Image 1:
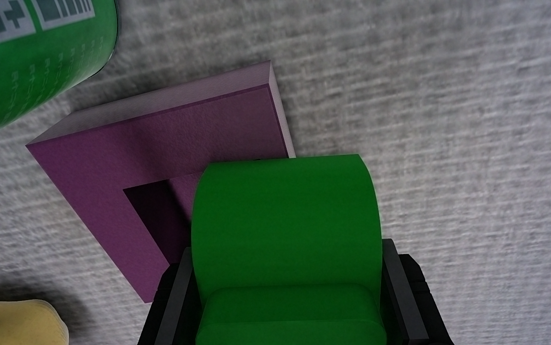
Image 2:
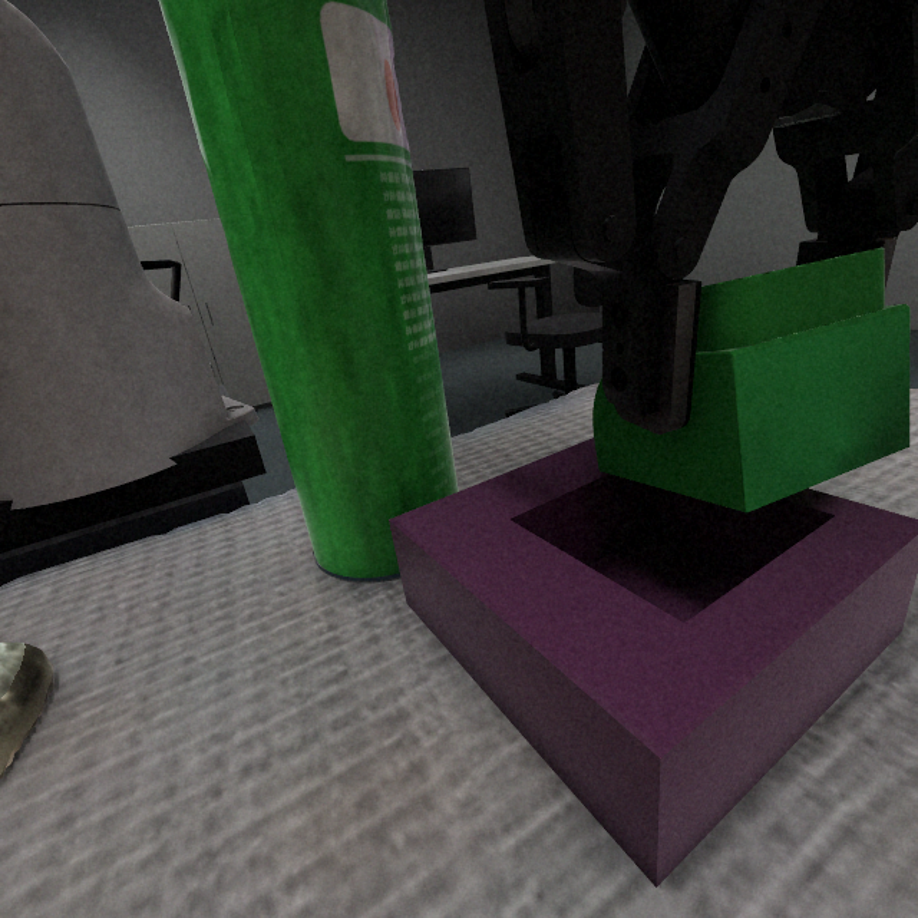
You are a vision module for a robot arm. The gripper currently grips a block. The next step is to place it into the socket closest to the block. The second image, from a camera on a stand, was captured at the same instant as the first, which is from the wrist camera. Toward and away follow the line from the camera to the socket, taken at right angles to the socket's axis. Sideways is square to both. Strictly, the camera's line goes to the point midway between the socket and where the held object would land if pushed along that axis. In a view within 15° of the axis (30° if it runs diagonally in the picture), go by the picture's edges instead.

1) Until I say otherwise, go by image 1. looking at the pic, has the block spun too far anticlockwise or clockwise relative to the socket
clockwise

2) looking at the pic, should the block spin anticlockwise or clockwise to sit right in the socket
anticlockwise

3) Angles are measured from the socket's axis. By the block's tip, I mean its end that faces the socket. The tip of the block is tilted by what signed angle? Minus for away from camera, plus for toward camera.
-10°

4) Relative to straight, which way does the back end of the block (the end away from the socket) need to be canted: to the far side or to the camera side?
Far side

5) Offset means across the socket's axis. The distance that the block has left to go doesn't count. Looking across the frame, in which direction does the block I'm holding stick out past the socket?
To the right.

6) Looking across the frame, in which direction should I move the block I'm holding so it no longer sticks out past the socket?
To the left.

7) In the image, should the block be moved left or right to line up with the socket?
Left

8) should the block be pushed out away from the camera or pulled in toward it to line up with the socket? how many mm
pushed out away from the camera, 13.0 mm

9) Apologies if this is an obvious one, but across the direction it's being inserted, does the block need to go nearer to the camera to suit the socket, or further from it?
further

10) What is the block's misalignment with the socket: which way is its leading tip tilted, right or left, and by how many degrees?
Right, 3 degrees
